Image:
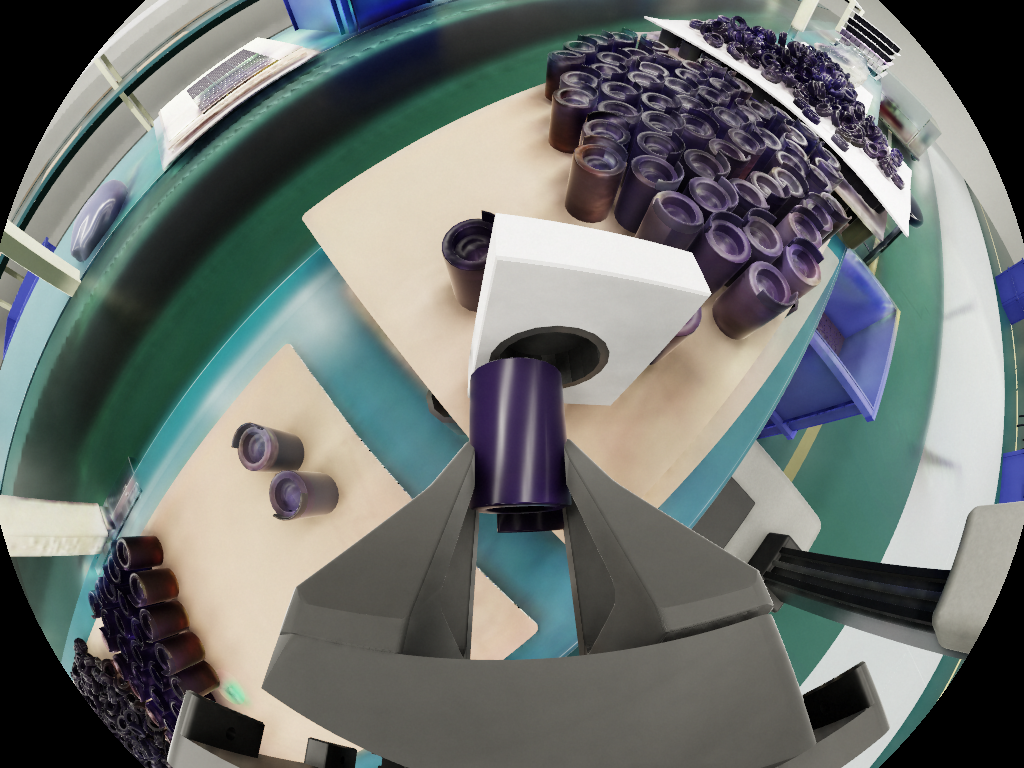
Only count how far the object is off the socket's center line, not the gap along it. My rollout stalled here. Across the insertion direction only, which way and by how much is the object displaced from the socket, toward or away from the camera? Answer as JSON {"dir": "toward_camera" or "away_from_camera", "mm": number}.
{"dir": "away_from_camera", "mm": 2.3}

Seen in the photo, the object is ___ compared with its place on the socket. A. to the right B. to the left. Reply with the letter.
B

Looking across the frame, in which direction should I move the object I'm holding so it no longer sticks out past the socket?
To the right.

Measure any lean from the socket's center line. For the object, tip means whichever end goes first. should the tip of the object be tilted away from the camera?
yes
